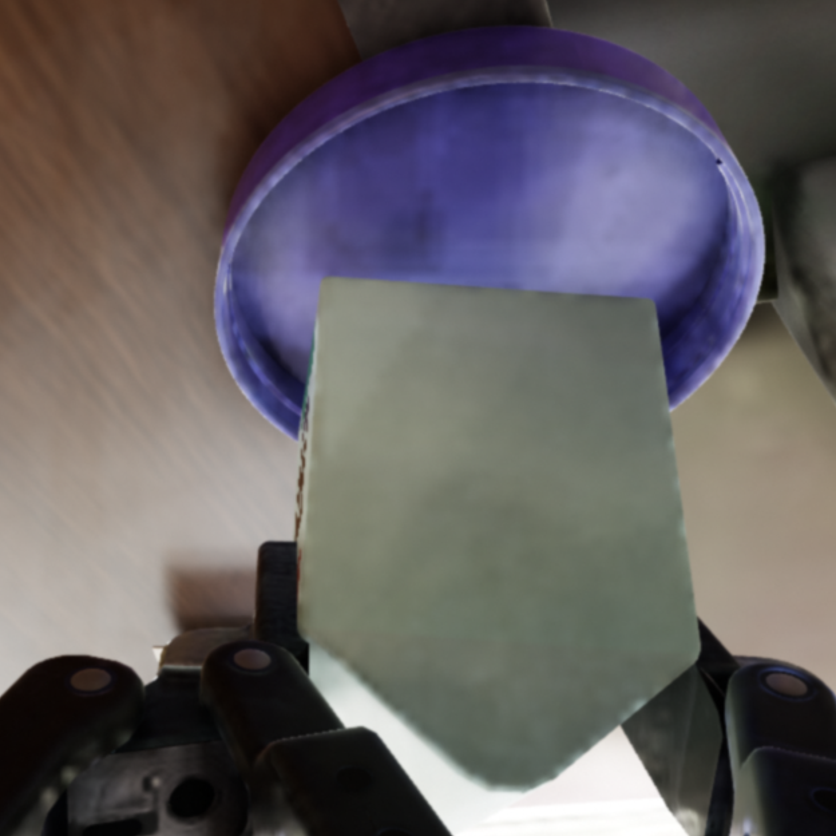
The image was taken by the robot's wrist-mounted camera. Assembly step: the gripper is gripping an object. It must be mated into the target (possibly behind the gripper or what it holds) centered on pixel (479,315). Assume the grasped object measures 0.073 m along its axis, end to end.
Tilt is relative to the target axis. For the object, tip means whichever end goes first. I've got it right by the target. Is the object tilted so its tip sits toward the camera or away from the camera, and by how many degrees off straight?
Tip toward the camera, 14°
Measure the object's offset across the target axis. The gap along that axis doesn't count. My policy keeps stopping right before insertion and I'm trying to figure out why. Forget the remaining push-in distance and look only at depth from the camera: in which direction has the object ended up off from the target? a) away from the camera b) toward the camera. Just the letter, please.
a
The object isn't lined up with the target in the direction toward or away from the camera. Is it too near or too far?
Too far
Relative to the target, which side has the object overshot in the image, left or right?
Left
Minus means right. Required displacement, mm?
-5.4 mm
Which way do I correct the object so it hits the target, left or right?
right
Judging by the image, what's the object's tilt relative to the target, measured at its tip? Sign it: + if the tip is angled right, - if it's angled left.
5°
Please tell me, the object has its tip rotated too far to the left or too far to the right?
Too far to the right.
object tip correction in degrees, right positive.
-5
